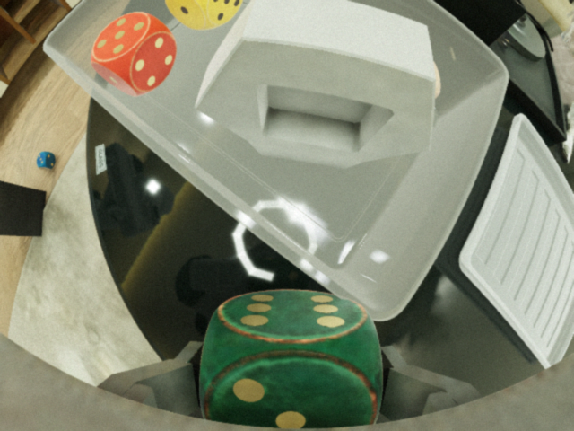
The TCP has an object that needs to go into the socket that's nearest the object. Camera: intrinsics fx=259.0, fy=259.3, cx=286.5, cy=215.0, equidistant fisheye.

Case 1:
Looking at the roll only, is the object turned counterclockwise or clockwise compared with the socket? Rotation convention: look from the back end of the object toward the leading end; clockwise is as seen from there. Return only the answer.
counterclockwise
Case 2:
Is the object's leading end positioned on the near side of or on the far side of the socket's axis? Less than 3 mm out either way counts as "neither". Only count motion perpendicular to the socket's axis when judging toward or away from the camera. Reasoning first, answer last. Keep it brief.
Leading end at (292, 308), socket at (317, 124)
Gap along the axis ≈ 73.5 mm
Pushed straight in, it lands at (322, 94)
Its miss has a component of 30.3 px to the near side
Scale that way ≈ 1.17 px/mm
Offset = 30.3 / 1.17 = 25.9 mm
Answer: near side
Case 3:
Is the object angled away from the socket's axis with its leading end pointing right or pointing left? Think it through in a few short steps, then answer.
Leading end at (292, 308)
30 mm back along its center line: (290, 384)
If it were straight, that would be at (278, 387)
The difference has a component of 11.0 px right
At about 2.87 px/mm, that's 11.0 / 2.87 = 3.8 mm
Its back end leans asin(3.8 / 30) = 7° that way, so its leading end points left
Answer: left
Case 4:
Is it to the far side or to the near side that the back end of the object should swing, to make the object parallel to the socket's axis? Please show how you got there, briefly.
Leading end at (292, 308)
30 mm back along its center line: (290, 384)
If it were straight, that would be at (278, 387)
The difference has a component of 3.5 px to the far side
At about 1.44 px/mm, that's 3.5 / 1.44 = 2.4 mm
Its back end leans asin(2.4 / 30) = 5° that way, so its leading end points to the near side
Answer: near side
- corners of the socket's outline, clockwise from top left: (255, 83), (397, 111), (356, 153), (262, 136)
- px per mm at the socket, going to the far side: 1.0
